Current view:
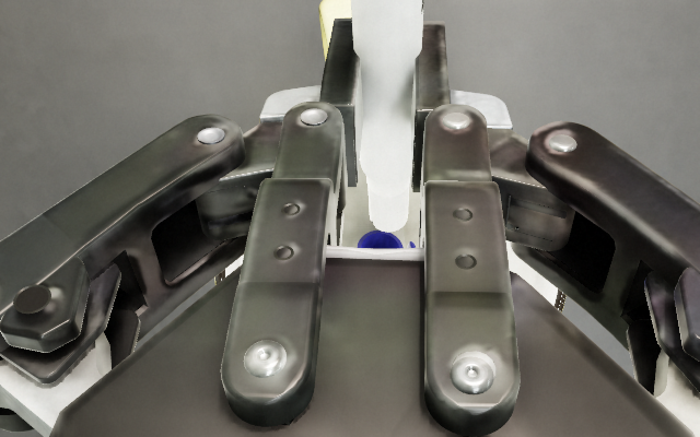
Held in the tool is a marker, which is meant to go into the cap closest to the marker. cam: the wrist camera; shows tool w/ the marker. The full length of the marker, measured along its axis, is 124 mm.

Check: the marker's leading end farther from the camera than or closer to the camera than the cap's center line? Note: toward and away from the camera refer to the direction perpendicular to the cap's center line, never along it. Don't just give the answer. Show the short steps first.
Leading end at (388, 215), cap at (380, 250)
Gap along the axis ≈ 19.7 mm
Pushed straight in, it lands at (380, 245)
Its miss has a component of 4.9 px farther from the camera
Scale that way ≈ 2.64 px/mm
Offset = 4.9 / 2.64 = 1.9 mm
=> farther
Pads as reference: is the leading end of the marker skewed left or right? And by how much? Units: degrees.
0°
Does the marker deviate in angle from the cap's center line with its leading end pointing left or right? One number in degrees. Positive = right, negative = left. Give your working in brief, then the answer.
Leading end at (388, 215)
50 mm back along its center line: (387, 114)
If it were straight, that would be at (415, 112)
The difference has a component of 26.4 px left
At about 4.04 px/mm, that's 26.4 / 4.04 = 6.5 mm
Its tail end leans asin(6.5 / 50) = 7° that way, so its leading end points right
=> 7
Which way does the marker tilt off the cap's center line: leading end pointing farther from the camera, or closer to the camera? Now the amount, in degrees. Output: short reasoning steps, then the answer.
If it were straight, the marker would be seen about 32° from end-on
It's seen about 30° from end-on
Its tail end leans 32 - 30 = 2° closer to the camera, so its leading end points farther from the camera
=> 2° farther
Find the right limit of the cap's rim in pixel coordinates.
(400, 255)
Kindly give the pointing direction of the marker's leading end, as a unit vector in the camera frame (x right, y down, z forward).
[0.05, 0.50, 0.87]
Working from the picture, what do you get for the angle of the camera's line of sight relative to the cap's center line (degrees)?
29
